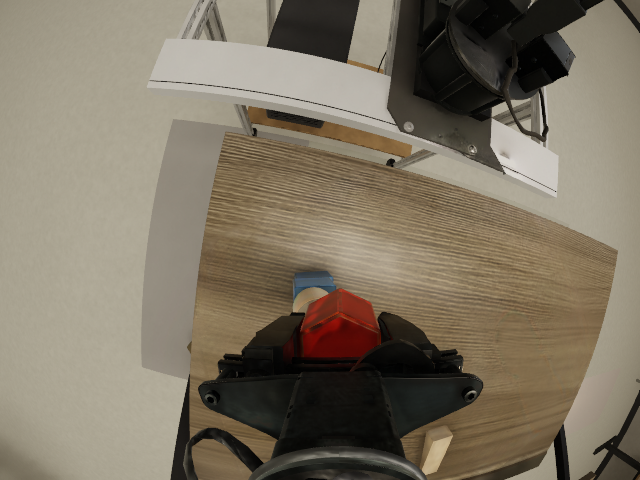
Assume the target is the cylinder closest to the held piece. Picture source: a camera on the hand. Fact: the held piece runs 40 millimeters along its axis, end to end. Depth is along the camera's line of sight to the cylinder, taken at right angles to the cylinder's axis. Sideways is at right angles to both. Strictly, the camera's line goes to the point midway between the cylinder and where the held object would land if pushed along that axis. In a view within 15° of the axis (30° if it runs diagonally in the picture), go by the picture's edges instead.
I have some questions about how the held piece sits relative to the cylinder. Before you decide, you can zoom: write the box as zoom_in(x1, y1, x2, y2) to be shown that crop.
zoom_in(250, 240, 380, 370)
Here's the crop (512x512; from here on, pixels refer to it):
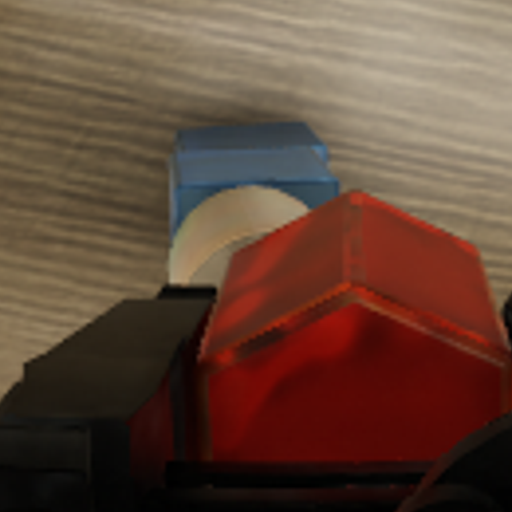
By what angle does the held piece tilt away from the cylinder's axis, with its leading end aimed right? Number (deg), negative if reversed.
11
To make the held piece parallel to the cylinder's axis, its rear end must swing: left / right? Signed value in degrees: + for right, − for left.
11
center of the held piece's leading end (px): (354, 314)
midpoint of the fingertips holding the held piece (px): (358, 372)
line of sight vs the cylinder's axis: 21°
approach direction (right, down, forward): [-0.13, -0.07, 0.99]
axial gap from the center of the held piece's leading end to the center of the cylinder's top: 4.3 mm
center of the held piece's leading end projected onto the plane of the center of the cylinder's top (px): (348, 305)
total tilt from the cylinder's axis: 11°
